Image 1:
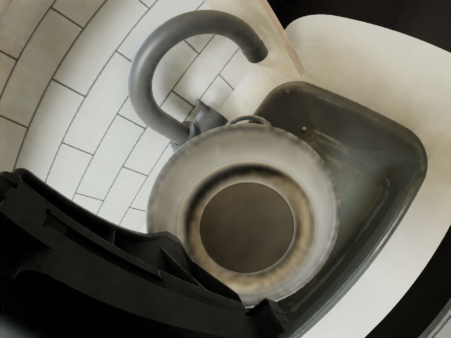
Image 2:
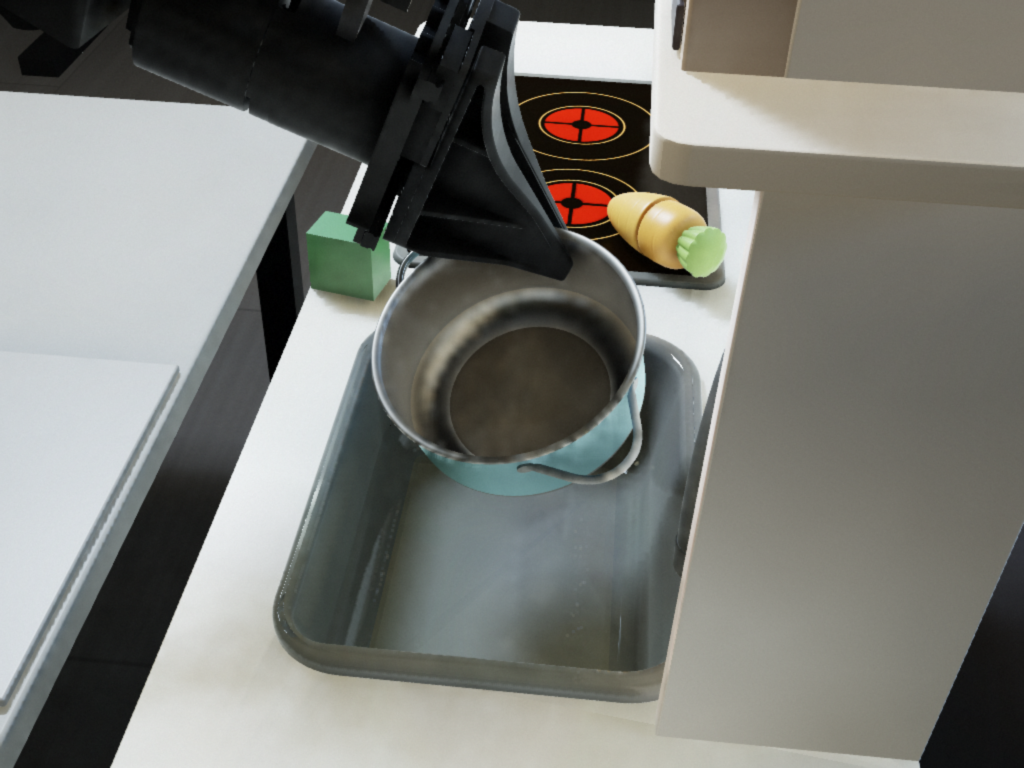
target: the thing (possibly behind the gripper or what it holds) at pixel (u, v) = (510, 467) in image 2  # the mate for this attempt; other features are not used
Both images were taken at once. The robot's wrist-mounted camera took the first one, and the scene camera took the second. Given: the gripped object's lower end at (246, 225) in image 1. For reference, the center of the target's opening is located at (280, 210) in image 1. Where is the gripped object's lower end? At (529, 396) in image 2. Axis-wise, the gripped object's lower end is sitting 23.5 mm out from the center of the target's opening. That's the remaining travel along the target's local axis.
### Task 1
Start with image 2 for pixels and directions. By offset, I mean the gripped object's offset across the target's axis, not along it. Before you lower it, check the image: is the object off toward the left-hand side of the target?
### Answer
No
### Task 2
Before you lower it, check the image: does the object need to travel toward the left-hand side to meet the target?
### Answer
Yes
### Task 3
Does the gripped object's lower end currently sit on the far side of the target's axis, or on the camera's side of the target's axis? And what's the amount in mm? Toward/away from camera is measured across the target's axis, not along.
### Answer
24.0 mm to the far side
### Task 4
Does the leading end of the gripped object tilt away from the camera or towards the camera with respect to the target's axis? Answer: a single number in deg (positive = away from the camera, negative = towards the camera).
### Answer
22
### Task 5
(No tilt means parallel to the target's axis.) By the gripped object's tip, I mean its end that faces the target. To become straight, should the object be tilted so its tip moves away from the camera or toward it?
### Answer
It should be tilted so its tip moves toward the camera.
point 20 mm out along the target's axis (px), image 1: (271, 206)
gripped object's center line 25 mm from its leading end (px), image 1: (243, 216)
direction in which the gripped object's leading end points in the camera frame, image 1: [0.16, 0.48, 0.86]
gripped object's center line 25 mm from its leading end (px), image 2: (518, 369)
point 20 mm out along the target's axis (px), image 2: (511, 434)
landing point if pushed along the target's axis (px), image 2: (527, 434)
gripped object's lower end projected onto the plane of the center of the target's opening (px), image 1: (258, 227)
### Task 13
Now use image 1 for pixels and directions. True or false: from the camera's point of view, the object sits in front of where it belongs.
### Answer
False
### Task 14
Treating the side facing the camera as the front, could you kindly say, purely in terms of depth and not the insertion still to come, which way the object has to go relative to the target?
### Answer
Toward the front
